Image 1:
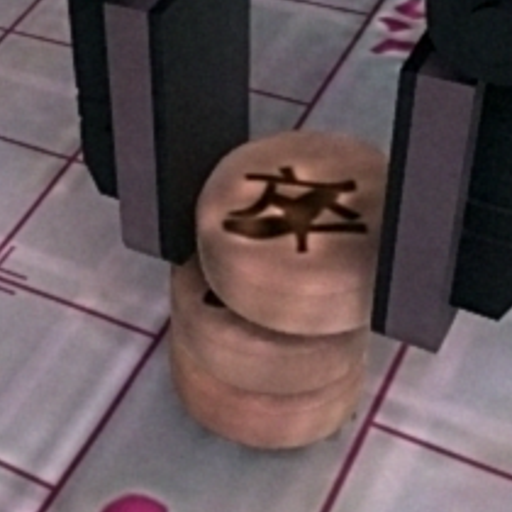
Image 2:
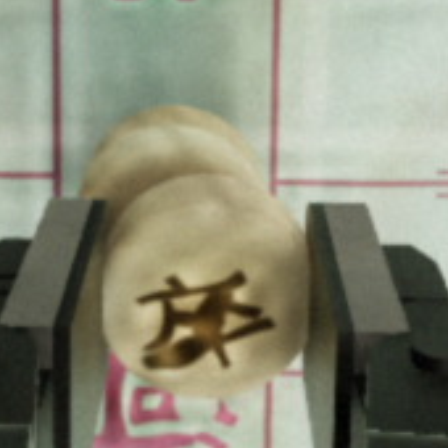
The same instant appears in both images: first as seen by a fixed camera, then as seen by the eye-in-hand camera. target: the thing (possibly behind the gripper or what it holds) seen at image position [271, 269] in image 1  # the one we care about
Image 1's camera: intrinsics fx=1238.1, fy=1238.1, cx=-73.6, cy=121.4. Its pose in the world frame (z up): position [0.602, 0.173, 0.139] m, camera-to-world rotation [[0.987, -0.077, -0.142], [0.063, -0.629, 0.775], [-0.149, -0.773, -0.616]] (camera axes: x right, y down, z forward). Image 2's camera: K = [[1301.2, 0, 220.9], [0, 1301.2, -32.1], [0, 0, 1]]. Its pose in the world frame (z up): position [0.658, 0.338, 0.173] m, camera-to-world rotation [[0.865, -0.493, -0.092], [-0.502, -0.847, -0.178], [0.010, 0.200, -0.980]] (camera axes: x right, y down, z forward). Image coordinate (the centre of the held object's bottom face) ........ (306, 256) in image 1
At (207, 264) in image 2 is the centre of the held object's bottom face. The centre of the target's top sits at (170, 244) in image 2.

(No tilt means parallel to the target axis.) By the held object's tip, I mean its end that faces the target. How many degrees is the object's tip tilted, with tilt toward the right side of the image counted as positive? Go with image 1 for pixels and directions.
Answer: 2°

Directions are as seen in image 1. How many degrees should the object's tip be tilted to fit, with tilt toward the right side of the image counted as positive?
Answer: -2°

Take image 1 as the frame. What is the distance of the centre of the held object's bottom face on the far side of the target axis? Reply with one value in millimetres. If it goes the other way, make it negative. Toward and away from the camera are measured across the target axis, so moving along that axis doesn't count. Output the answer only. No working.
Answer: -2

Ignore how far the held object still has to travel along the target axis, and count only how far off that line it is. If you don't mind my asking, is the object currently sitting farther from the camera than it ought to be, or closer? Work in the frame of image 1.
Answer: closer

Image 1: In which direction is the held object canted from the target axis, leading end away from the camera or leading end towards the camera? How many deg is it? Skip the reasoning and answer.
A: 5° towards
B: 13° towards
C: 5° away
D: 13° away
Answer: C

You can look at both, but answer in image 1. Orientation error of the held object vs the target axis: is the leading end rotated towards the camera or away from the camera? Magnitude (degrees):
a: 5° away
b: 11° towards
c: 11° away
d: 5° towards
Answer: a
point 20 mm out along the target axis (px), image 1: (275, 147)
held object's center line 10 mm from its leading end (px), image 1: (305, 200)
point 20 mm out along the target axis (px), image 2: (165, 319)
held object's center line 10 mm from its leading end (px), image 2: (206, 309)
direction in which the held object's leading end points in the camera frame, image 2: [0.00, -0.29, 0.96]
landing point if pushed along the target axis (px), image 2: (207, 248)
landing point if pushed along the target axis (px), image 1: (304, 283)
